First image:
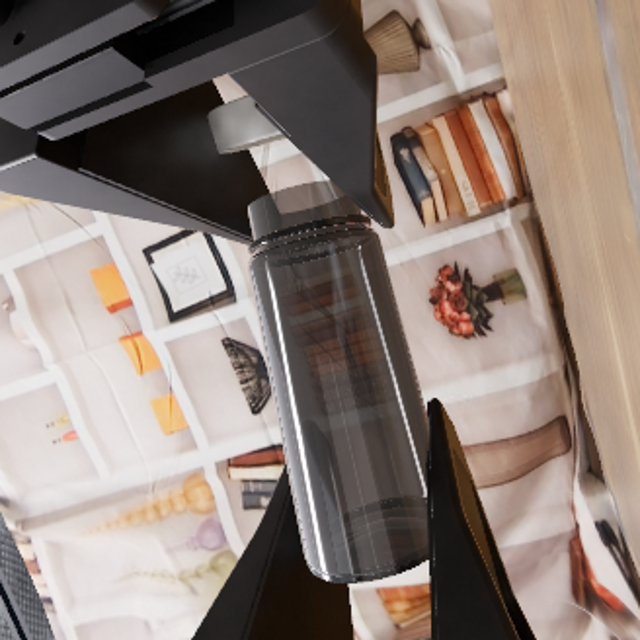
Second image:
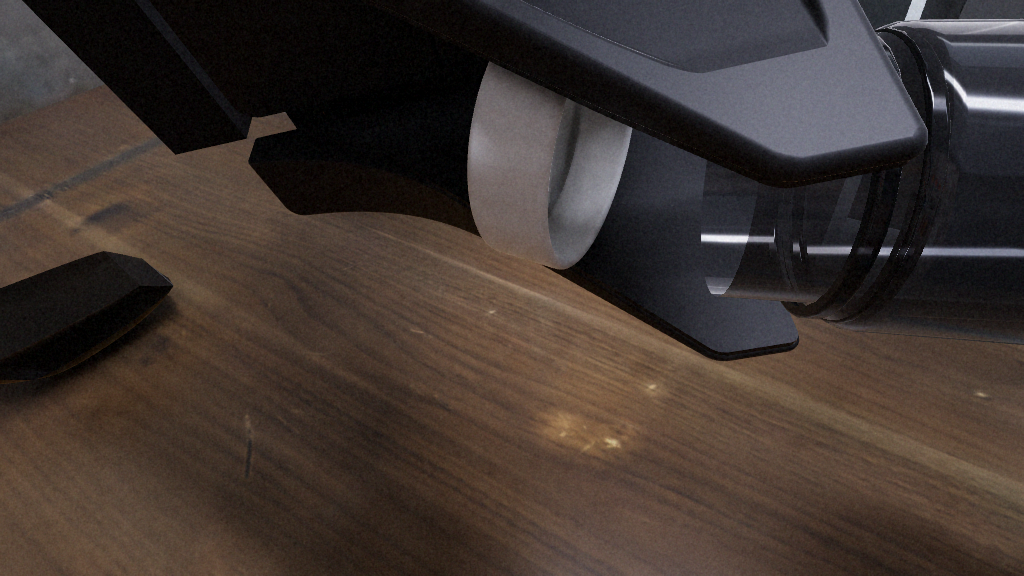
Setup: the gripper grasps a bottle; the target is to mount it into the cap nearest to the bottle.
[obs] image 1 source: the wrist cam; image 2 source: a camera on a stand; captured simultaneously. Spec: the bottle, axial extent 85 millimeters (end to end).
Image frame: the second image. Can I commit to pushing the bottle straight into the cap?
No. Swing the bottle's tail end 9° toward the bottom of the picture and 16° nearer to the camera, pivoting on its leading end. Move the bottle 0.06 cm further from the camera. Then push it straight in.

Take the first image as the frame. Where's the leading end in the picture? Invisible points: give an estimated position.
x=301, y=198

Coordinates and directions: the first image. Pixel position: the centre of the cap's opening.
x=283, y=136

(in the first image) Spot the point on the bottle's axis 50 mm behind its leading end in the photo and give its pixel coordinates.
x=345, y=385

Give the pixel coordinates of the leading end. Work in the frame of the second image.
x=725, y=179

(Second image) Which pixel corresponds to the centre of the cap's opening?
x=597, y=150

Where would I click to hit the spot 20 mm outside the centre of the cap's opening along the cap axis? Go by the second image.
x=744, y=180

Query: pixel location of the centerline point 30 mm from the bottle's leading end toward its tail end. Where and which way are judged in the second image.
x=990, y=189

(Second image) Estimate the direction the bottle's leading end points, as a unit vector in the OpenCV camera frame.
[-0.98, -0.07, 0.16]

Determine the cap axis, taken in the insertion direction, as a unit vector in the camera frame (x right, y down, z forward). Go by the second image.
[-0.88, -0.29, 0.37]

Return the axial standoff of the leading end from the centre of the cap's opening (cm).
1.78 cm

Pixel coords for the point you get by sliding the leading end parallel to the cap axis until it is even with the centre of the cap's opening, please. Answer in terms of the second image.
x=595, y=152

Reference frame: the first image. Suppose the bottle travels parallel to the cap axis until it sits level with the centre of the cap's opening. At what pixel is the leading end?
x=283, y=136

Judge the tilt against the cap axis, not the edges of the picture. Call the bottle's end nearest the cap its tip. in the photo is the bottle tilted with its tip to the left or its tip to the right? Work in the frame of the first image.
right
